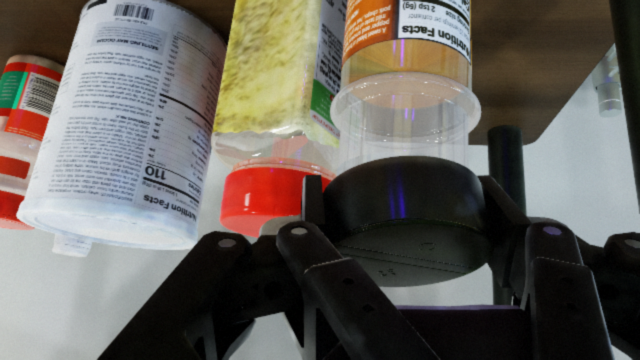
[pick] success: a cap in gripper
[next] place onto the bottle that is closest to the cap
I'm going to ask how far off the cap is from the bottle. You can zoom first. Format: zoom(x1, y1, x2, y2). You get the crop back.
zoom(260, 50, 530, 320)
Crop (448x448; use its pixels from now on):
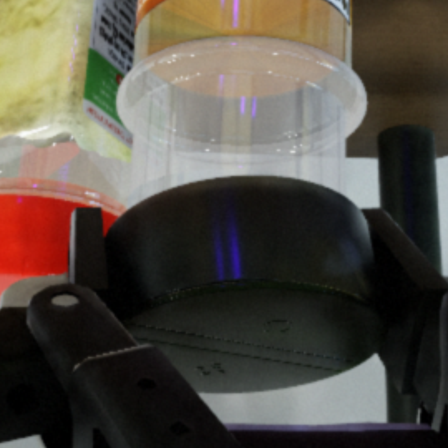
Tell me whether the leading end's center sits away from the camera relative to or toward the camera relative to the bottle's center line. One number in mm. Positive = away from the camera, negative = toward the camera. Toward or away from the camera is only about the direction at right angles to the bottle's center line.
0
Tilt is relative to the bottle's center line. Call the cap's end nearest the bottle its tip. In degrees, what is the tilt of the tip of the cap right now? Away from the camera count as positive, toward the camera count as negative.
+12°
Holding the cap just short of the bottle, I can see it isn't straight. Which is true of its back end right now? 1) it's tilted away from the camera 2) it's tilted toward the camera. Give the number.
2
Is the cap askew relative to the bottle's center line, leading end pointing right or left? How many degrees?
7° left
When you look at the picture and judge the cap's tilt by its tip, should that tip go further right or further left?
The tip should go further right.
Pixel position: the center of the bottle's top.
[238, 122]
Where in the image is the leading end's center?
[231, 248]
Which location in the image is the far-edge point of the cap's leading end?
[233, 302]
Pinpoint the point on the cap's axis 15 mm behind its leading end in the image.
[238, 313]
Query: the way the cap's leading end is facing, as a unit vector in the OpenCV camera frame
[0.00, -0.85, 0.52]
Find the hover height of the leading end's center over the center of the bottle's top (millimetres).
29
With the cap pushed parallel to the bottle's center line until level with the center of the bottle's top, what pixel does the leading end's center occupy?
[236, 123]
